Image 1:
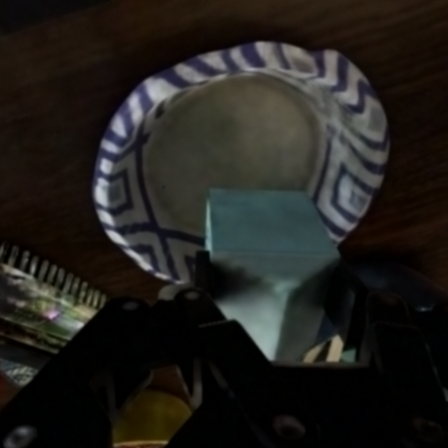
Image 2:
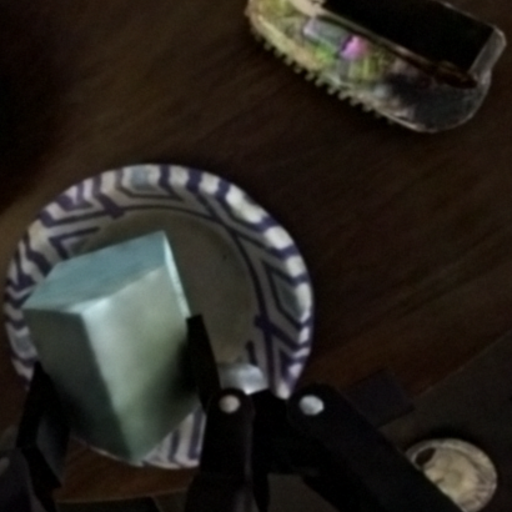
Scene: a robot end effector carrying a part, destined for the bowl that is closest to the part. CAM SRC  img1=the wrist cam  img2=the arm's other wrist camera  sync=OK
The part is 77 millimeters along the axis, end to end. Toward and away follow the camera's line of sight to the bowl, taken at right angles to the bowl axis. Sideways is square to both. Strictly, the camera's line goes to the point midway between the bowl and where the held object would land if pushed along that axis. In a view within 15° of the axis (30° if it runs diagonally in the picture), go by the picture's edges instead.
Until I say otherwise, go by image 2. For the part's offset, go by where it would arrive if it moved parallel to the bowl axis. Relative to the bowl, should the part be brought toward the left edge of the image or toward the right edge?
It should be brought toward the right edge.

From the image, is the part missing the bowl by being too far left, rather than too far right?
Yes

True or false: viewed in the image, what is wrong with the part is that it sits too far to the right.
False

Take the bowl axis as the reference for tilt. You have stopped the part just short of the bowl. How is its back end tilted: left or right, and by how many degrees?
Right, 8°

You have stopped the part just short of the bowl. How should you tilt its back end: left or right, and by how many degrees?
Left, 8°

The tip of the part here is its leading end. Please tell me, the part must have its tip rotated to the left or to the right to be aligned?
To the right.

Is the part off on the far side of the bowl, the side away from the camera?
No

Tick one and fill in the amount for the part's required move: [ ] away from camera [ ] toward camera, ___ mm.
Away from camera, 9.7 mm

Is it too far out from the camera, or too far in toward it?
Too far in toward the camera, 9.7 mm.
